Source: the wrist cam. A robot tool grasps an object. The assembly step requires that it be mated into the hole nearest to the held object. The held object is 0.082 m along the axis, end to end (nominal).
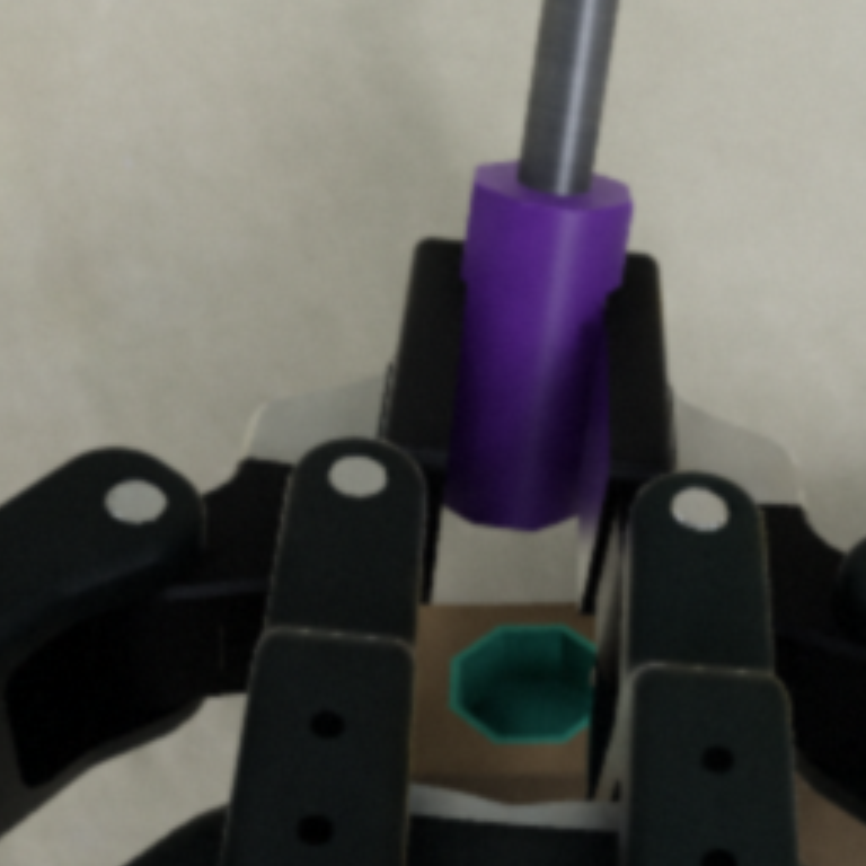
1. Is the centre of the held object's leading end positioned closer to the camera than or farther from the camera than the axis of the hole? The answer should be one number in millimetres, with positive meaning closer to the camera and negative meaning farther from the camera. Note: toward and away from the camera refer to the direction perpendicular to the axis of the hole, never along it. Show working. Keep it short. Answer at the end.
Leading end at (504, 494), hole at (531, 682)
Gap along the axis ≈ 30.4 mm
Pushed straight in, it lands at (514, 666)
Its miss has a component of 16.8 px farther from the camera
Scale that way ≈ 5.78 px/mm
Offset = 16.8 / 5.78 = 2.9 mm
So: -2.9
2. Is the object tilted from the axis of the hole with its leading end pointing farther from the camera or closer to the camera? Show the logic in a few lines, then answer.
If it were straight, the object would be seen about 48° from end-on
It's seen about 62° from end-on
Its tail end leans 62 - 48 = 14° farther from the camera, so its leading end points closer to the camera
So: Closer
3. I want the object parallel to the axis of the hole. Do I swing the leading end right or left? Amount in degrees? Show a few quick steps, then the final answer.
Leading end at (504, 494)
50 mm back along its center line: (570, 73)
If it were straight, that would be at (482, 109)
The difference has a component of 92.3 px right
At about 9.89 px/mm, that's 92.3 / 9.89 = 9.3 mm
Its tail end leans asin(9.3 / 50) = 11° that way, so its leading end points left
So: Right, 11°
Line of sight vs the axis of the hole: 41°
